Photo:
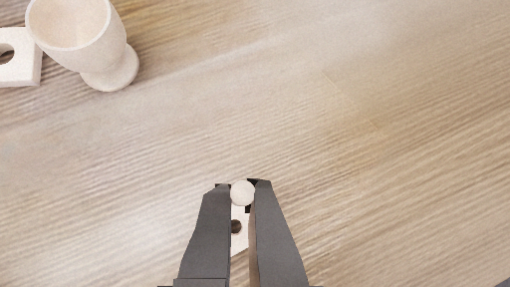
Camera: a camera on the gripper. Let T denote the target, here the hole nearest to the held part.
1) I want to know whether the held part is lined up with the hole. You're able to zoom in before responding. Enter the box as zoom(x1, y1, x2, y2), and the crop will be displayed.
zoom(190, 160, 300, 270)
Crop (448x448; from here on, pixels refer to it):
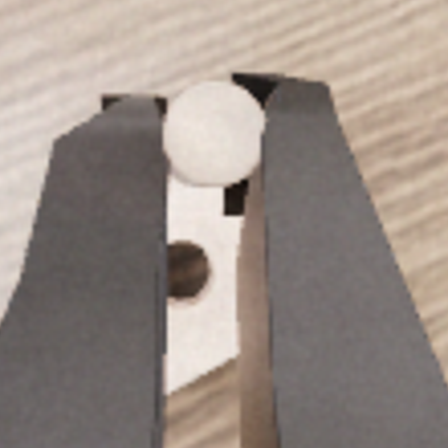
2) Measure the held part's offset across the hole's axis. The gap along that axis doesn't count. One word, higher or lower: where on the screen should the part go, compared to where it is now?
lower
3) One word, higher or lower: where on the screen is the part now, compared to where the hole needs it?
higher
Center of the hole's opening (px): (181, 273)
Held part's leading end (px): (196, 151)
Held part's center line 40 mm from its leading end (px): (207, 132)
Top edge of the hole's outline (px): (182, 239)
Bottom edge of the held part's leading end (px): (195, 187)
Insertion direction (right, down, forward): [-0.08, 0.24, 0.97]
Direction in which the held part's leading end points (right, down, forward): [-0.08, 0.23, 0.97]
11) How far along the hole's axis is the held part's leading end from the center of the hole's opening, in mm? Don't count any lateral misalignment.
Hard to tell when looking along the axis: about 30 to 50 mm. A look from the side would help.
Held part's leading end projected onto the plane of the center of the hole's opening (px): (192, 164)
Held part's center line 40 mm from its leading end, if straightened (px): (204, 125)
